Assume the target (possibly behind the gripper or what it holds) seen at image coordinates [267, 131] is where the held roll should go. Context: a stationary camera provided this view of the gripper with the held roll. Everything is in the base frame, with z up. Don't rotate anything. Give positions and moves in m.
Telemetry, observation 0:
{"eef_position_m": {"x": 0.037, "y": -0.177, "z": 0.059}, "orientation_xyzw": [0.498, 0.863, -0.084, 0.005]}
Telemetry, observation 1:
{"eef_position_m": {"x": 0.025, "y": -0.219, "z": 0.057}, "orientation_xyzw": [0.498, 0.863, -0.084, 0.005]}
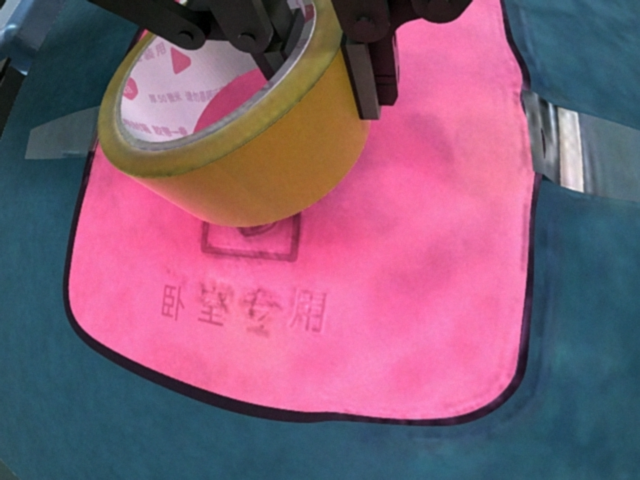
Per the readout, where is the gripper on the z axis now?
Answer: 0.057 m
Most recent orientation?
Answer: [0.498, 0.863, -0.084, 0.005]
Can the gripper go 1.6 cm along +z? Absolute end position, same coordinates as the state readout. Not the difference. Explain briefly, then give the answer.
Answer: Now at {"x": 0.025, "y": -0.219, "z": 0.057}
Move by {"x": 0.000, "y": 0.000, "z": 0.016}
x: 0.025 + 0.000 = 0.025
y: -0.219 + 0.000 = -0.219
z: 0.057 + 0.016 = 0.073
Answer: {"x": 0.025, "y": -0.219, "z": 0.073}
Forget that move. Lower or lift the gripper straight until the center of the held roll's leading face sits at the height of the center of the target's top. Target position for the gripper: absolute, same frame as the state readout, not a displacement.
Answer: {"x": 0.025, "y": -0.219, "z": 0.027}
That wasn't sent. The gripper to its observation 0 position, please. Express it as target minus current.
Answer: {"x": 0.012, "y": 0.042, "z": 0.002}
